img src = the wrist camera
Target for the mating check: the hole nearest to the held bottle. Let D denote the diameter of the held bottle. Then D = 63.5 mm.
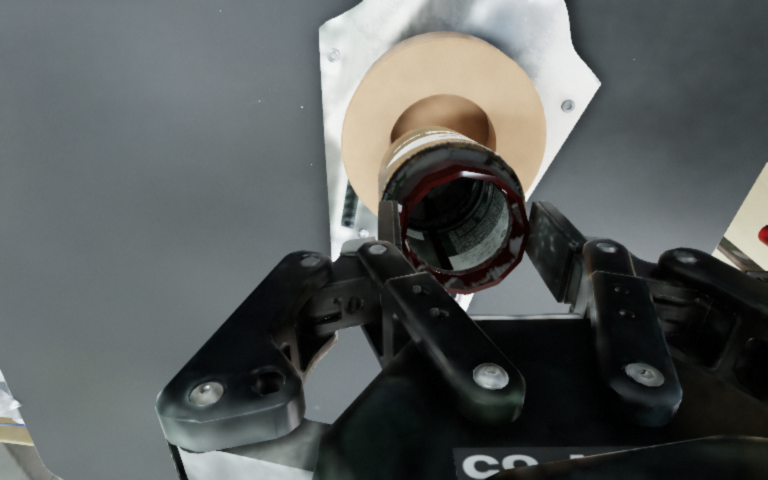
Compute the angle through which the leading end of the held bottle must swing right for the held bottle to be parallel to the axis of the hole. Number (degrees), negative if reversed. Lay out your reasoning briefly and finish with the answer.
Leading end at (429, 178)
50 mm back along its center line: (441, 197)
If it were straight, that would be at (432, 215)
The difference has a component of 10.5 px right
At about 1.97 px/mm, that's 10.5 / 1.97 = 5.3 mm
Its rear end leans asin(5.3 / 50) = 6° that way, so its leading end points left
Answer: +6

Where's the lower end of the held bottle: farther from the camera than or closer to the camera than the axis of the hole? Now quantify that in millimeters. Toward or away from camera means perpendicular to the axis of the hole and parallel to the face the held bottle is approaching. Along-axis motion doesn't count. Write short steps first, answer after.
Leading end at (429, 178), hole at (441, 149)
Gap along the axis ≈ 16.0 mm
Pushed straight in, it lands at (428, 169)
Its miss has a component of 17.6 px farther from the camera
Scale that way ≈ 1.49 px/mm
Offset = 17.6 / 1.49 = 11.8 mm
Answer: farther, 11.8 mm

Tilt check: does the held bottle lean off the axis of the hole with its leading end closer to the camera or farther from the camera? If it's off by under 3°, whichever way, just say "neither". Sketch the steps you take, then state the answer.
Leading end at (429, 178)
50 mm back along its center line: (441, 197)
If it were straight, that would be at (432, 215)
The difference has a component of 15.7 px closer to the camera
At about 1.76 px/mm, that's 15.7 / 1.76 = 8.9 mm
Its rear end leans asin(8.9 / 50) = 10° that way, so its leading end points farther from the camera
Answer: farther
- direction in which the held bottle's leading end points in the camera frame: [-0.02, -0.32, 0.95]
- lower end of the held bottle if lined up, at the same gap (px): (443, 157)
